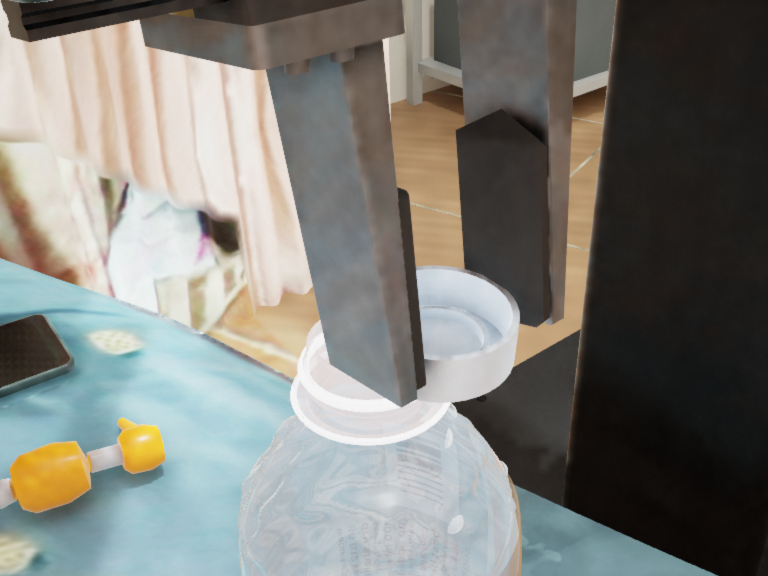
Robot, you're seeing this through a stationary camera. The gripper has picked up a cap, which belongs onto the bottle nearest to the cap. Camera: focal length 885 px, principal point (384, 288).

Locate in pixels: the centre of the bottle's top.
(369, 339)
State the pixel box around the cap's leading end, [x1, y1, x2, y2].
[359, 308, 514, 405]
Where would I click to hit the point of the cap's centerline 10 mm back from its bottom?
(438, 317)
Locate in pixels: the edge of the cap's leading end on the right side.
(513, 354)
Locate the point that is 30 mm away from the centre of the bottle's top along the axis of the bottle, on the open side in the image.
(364, 227)
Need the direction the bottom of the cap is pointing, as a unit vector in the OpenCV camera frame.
[-0.02, 0.82, 0.57]
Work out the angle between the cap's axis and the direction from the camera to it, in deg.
51
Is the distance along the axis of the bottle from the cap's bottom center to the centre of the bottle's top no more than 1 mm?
No
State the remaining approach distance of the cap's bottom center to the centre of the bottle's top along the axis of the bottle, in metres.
0.0053 m
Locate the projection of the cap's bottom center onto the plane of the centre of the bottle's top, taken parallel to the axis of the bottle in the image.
(436, 372)
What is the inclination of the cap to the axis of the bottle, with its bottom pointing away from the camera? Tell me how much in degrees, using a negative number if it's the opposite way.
3
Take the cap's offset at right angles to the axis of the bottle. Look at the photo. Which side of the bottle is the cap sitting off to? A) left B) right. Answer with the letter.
B
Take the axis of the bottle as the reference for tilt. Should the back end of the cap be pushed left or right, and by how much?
Left, 3°
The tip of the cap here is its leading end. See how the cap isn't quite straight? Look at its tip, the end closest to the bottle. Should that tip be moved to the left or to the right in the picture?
Right
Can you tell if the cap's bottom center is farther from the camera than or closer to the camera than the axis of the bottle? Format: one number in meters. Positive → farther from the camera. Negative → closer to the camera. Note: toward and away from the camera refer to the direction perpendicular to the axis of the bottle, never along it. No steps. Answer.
-0.0134
